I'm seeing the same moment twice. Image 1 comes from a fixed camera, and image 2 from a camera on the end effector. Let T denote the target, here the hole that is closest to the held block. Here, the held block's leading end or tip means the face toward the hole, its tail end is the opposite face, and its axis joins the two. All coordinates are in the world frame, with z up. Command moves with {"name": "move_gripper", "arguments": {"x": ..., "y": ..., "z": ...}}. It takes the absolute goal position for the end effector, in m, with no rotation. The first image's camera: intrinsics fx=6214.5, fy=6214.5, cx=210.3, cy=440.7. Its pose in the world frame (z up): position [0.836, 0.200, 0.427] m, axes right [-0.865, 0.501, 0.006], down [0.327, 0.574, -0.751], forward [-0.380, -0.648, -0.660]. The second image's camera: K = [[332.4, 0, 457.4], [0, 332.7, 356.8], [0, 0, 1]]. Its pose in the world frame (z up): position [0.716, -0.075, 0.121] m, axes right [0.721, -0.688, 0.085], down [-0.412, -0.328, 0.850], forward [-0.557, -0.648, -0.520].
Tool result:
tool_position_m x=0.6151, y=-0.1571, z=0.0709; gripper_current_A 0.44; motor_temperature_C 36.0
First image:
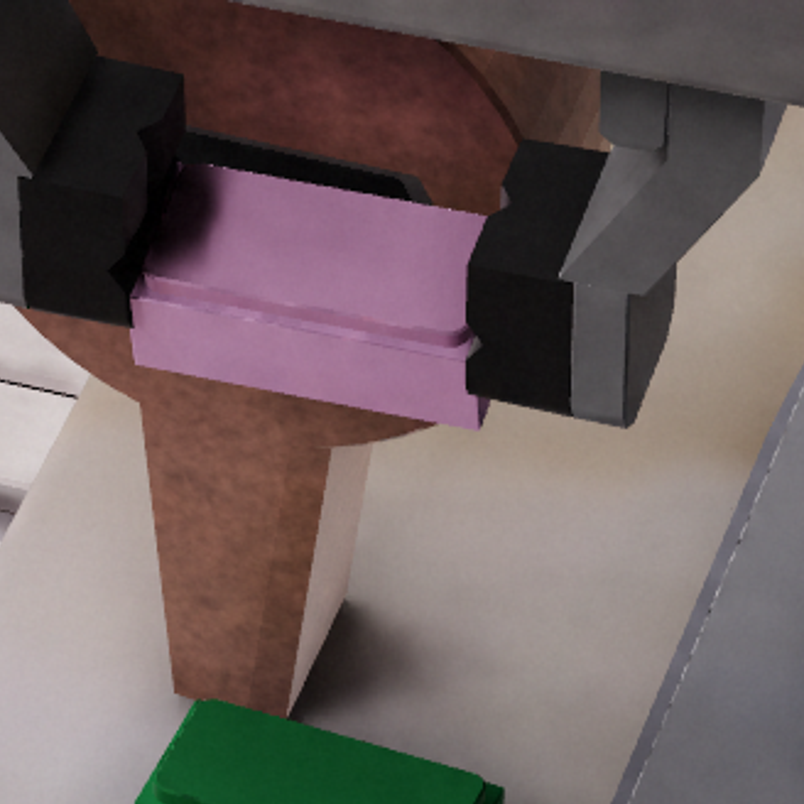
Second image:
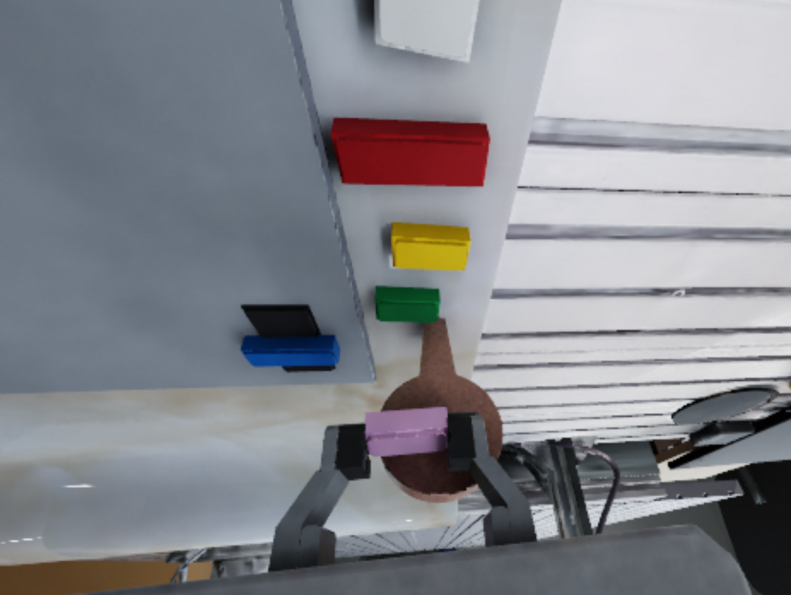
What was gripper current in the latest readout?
0.44 A
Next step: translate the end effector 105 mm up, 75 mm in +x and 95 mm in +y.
{"name": "move_gripper", "arguments": {"x": 0.6901, "y": -0.0621, "z": 0.1759}}
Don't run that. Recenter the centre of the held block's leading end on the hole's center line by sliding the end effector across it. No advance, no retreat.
{"name": "move_gripper", "arguments": {"x": 0.6246, "y": -0.1680, "z": 0.0608}}
